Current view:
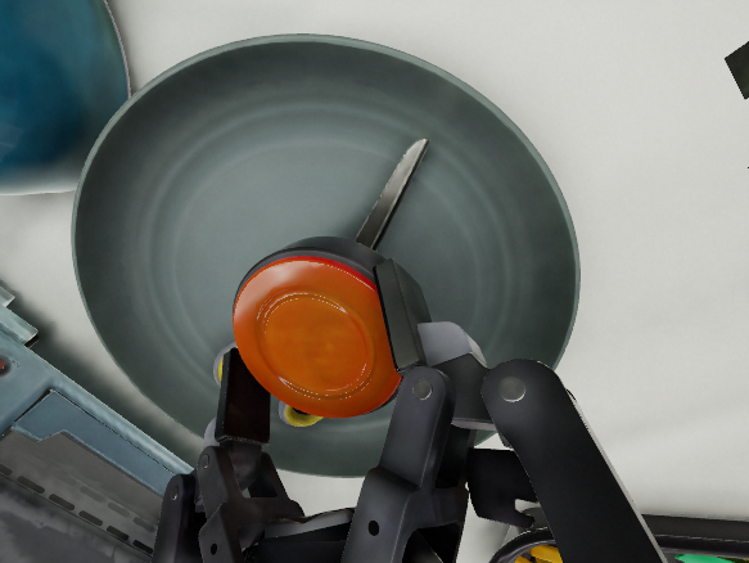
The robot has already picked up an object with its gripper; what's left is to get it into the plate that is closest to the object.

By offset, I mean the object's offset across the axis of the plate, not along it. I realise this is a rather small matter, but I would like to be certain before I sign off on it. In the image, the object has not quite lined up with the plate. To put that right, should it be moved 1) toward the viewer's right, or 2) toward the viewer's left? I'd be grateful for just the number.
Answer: 2
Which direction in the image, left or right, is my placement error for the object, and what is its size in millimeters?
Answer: Right, 7 mm
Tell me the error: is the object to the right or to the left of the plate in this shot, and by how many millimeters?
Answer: To the right, 7 millimeters
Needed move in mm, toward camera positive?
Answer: -28 mm
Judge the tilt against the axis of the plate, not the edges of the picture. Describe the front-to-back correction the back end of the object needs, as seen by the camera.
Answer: Leaning away from the camera
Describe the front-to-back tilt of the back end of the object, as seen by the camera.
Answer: Leaning toward the camera
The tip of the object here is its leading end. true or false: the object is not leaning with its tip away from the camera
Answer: false
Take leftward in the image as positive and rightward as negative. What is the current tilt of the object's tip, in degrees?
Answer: -13°
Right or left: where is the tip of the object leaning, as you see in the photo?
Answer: right
